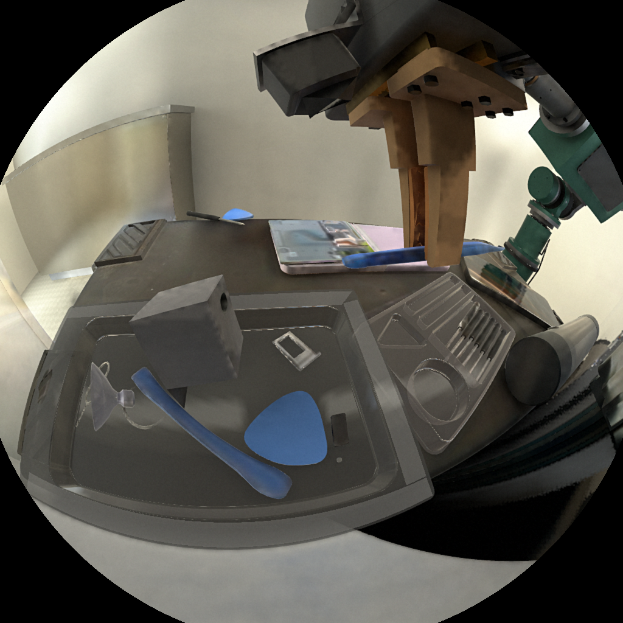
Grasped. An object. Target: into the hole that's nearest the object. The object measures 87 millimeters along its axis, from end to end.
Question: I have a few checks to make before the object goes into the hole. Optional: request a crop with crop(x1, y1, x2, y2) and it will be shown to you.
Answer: crop(170, 100, 440, 370)
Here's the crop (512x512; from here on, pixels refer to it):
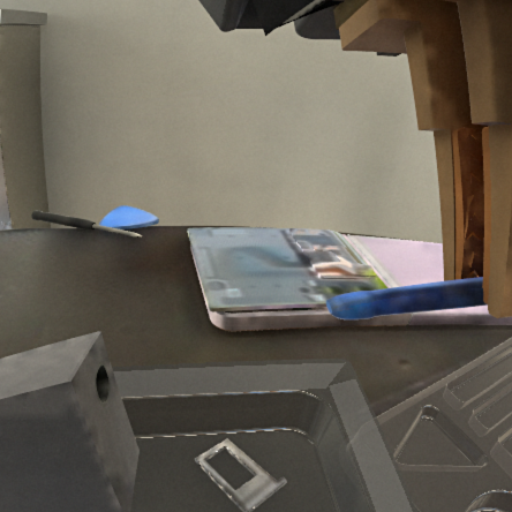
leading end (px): [326, 309]
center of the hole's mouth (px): [103, 383]
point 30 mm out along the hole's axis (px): [264, 347]
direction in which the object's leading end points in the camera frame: [-0.98, 0.19, -0.08]
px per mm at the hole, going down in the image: 5.5
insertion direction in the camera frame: [-0.97, 0.21, -0.08]
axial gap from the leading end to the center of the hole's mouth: 42.6 mm
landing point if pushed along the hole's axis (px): [98, 358]
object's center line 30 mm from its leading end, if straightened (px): [464, 287]
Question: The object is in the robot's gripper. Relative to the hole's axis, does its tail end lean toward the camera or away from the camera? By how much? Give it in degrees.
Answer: toward, 1 deg
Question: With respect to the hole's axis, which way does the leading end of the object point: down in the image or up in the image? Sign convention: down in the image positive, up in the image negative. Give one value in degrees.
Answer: -1
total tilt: 1 deg
